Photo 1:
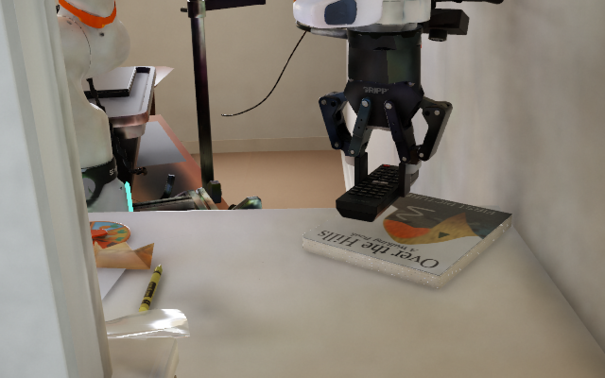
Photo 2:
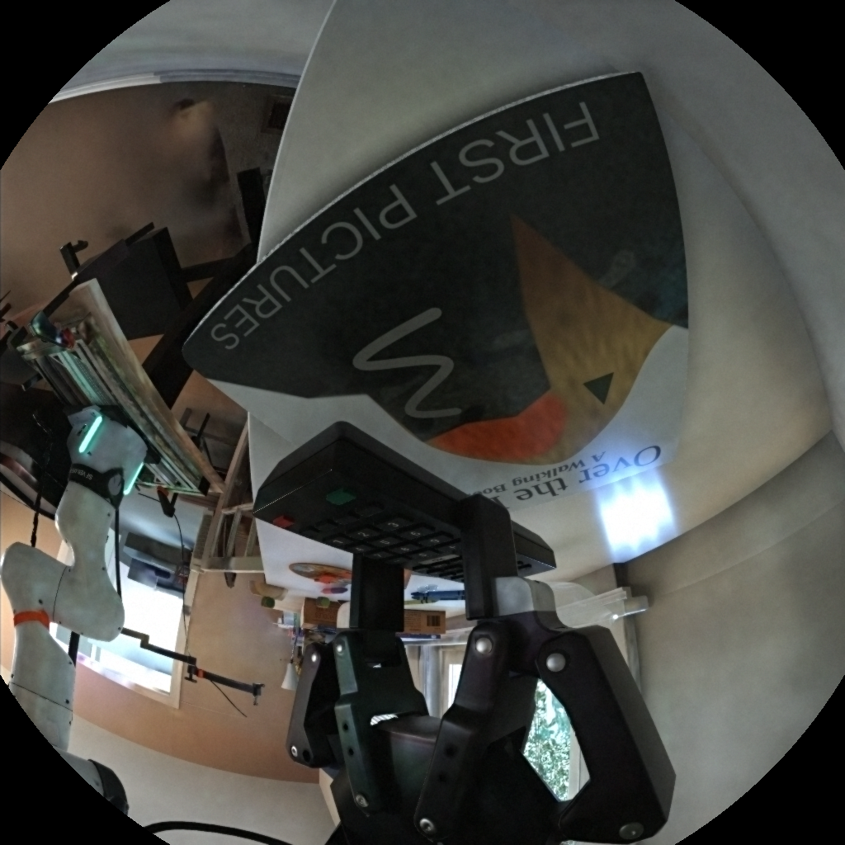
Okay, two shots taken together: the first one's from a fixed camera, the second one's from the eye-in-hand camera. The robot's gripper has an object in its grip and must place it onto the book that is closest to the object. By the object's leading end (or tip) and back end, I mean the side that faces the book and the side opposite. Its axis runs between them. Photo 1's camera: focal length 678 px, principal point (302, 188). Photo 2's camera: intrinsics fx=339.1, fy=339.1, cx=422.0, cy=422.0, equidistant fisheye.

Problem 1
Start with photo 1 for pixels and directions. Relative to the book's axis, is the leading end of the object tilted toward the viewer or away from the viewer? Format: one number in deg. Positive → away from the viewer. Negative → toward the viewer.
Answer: 0.7
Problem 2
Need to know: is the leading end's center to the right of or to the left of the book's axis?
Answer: Left
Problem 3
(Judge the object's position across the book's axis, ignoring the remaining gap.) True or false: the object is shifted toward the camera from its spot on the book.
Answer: False
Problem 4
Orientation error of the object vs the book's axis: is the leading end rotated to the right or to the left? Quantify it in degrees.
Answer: 0.4° left
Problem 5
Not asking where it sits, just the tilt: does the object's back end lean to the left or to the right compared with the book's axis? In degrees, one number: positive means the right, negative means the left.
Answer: 0.4
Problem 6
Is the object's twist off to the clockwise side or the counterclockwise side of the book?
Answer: counterclockwise
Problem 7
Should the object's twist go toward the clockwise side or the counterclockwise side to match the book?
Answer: clockwise
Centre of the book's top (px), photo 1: (409, 224)
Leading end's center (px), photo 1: (379, 200)
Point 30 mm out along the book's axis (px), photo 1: (409, 198)
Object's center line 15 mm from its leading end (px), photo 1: (379, 186)
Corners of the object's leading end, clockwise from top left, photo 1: (340, 217), (385, 180), (414, 184), (372, 223)
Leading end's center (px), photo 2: (438, 511)
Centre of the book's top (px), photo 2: (492, 417)
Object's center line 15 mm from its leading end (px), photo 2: (440, 547)
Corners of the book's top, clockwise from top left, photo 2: (174, 354), (642, 69), (676, 459), (429, 532)
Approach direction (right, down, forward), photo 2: [0.01, -0.78, 0.63]
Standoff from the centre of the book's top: 26.0 mm
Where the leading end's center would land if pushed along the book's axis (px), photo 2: (437, 455)
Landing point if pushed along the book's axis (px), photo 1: (379, 222)
